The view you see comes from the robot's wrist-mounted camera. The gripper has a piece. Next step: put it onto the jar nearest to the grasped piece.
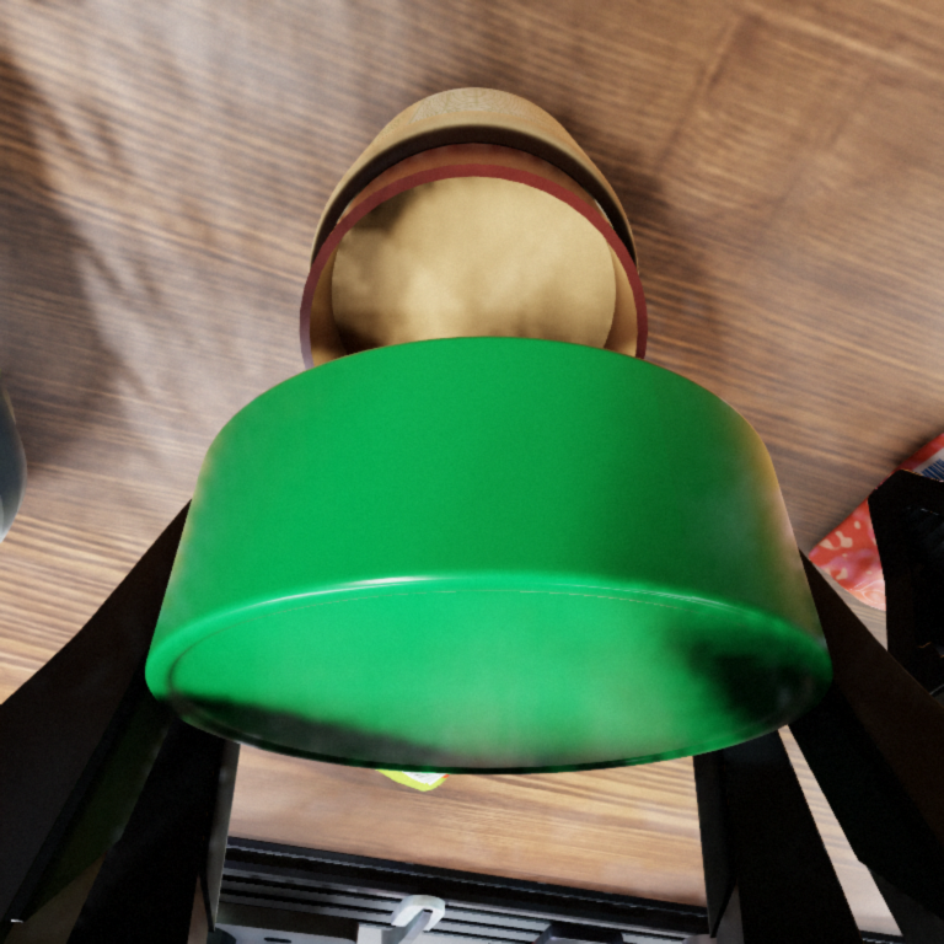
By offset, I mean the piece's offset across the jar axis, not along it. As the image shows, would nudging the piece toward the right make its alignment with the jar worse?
Yes

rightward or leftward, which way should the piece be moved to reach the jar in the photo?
leftward

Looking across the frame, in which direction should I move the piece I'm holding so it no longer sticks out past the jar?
To the left.

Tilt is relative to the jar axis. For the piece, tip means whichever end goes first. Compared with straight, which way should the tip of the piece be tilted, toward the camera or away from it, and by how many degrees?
Away from the camera, 19°

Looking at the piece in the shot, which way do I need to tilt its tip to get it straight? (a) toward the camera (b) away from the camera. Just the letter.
b

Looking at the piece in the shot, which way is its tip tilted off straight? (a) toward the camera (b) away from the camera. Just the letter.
a

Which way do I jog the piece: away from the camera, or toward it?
toward

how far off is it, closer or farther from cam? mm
farther, 5.1 mm

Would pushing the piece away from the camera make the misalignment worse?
Yes
